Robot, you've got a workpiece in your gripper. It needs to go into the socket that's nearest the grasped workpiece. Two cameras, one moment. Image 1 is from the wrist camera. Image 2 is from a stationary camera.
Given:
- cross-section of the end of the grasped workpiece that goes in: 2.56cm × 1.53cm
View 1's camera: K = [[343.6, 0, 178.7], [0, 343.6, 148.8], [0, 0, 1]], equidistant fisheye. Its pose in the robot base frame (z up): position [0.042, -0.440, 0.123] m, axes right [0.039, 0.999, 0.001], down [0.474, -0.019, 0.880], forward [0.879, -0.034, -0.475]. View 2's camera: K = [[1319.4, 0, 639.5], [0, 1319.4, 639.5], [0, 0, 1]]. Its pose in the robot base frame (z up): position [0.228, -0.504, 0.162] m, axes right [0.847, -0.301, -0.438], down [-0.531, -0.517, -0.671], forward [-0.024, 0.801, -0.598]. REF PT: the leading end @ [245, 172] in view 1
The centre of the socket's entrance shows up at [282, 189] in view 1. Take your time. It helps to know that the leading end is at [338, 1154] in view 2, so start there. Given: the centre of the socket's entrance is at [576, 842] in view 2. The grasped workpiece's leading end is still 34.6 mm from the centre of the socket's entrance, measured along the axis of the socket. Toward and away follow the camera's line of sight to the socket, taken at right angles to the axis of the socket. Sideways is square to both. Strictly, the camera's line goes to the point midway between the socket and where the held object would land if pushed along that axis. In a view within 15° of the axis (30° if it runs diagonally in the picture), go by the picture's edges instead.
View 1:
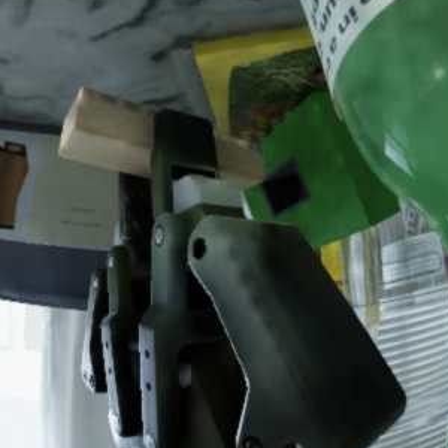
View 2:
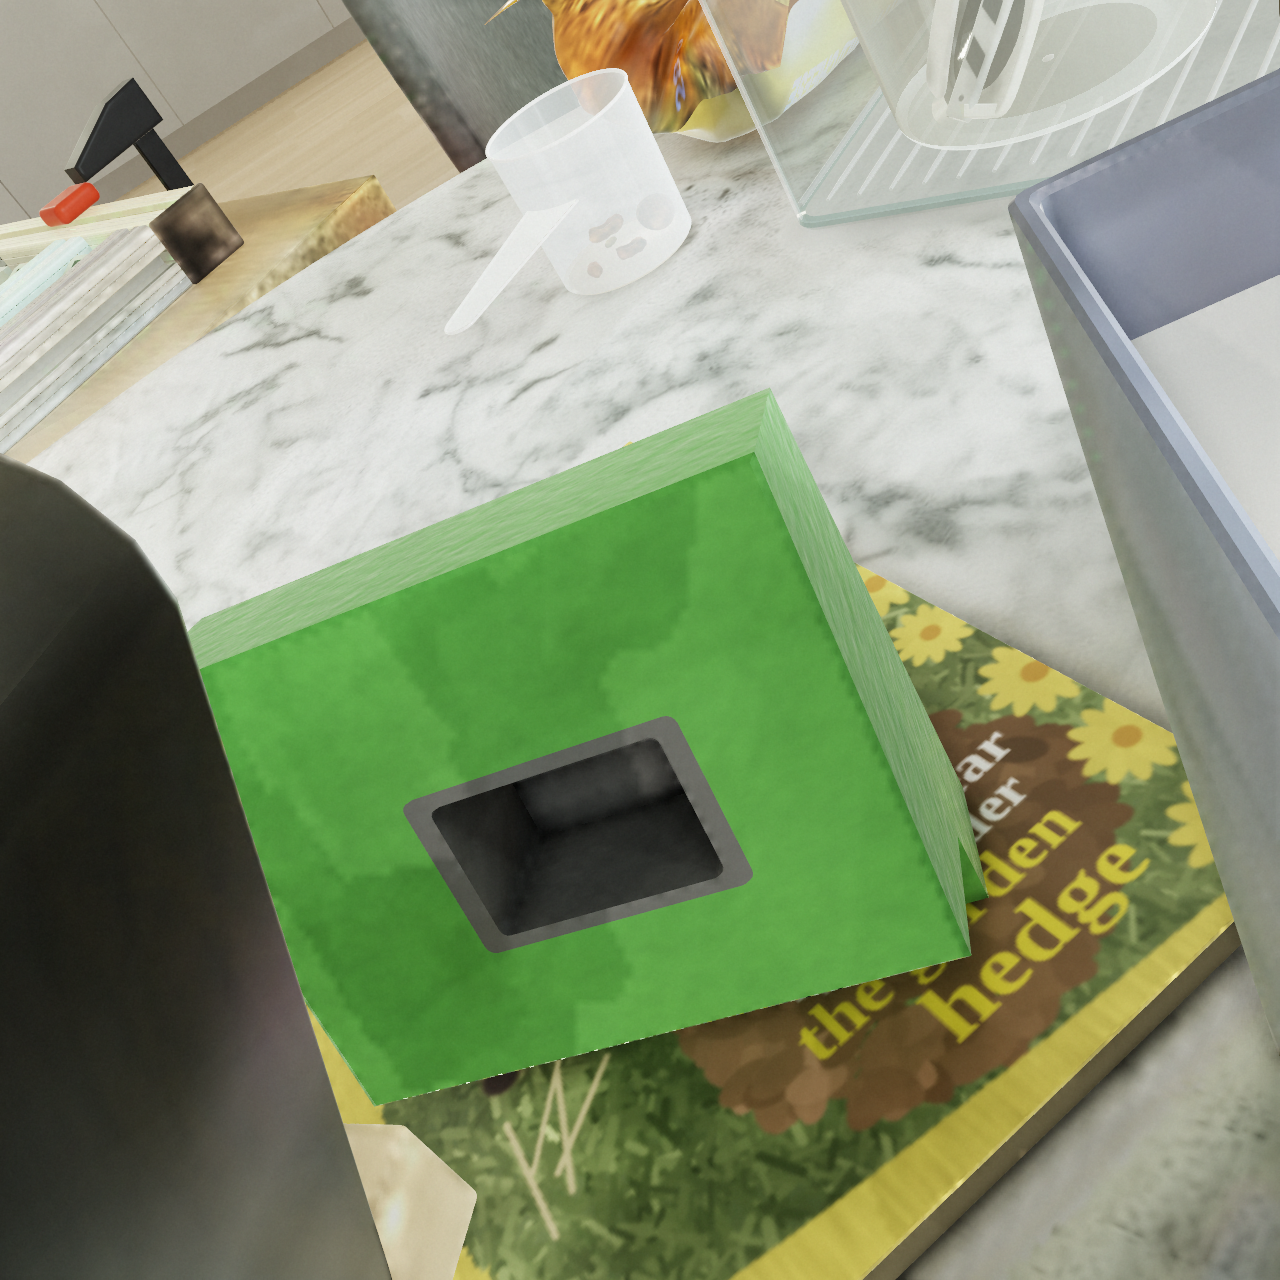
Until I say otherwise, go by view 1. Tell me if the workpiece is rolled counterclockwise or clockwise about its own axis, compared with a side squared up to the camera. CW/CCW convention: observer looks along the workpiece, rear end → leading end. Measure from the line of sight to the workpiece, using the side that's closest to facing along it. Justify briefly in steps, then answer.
Across its leading end, its midline runs from [244, 155] to [245, 189]
Square to the camera, that would run from [249, 155] to [240, 189]
So it's rolled about 27° counterclockwise
=> Counterclockwise

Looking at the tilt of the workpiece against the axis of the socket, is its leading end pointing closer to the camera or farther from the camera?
Farther

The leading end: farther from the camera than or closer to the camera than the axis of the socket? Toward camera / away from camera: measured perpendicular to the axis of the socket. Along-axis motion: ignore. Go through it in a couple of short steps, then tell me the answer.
View 1: leading end at [245, 172], socket at [282, 189]
View 2: leading end at [338, 1154], socket at [576, 842]
Let g be the gap along the axis, d the offset away from view 1's camera, and s the offset downward in view 1
s ≈ -11.8 mm
In view 1 it looks 13.6 mm out along the axis: 0.77 g + 0.64 d + 0.03 s = 13.6
In view 2 it looks -12.2 mm across the axis (right is positive): 0.89 d - 0.46 s = -12.2
Solving: g = 34.6 mm, d = -19.8 mm
=> Closer

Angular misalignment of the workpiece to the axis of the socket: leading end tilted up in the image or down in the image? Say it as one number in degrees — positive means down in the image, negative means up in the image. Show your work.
Leading end at [245, 172]
50 mm back along its center line: [135, 144]
If it were straight, that would be at [131, 194]
The difference has a component of 47.5 px up in the image
At about 2.79 px/mm, that's 47.5 / 2.79 = 17.0 mm
Its rear end leans asin(17.0 / 50) = 20° that way, so its leading end points down in the image
=> 20

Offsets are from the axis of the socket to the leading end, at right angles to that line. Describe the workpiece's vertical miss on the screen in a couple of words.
Too far up

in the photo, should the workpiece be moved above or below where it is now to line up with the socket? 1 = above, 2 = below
2

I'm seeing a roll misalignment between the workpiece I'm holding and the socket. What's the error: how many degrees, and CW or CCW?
6° CW

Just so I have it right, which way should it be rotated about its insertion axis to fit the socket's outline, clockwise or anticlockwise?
Anticlockwise
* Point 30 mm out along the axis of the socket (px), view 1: [235, 201]
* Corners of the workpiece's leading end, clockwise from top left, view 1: [226, 165], [263, 145], [266, 181], [227, 196]
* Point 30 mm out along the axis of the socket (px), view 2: [515, 1020]
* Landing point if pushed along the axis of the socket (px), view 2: [439, 934]
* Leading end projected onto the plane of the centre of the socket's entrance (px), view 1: [302, 160]

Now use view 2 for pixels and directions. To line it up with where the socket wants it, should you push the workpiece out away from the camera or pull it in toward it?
Pull in

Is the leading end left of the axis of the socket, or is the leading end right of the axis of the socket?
Left

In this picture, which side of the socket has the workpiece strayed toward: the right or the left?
It has strayed toward the left.
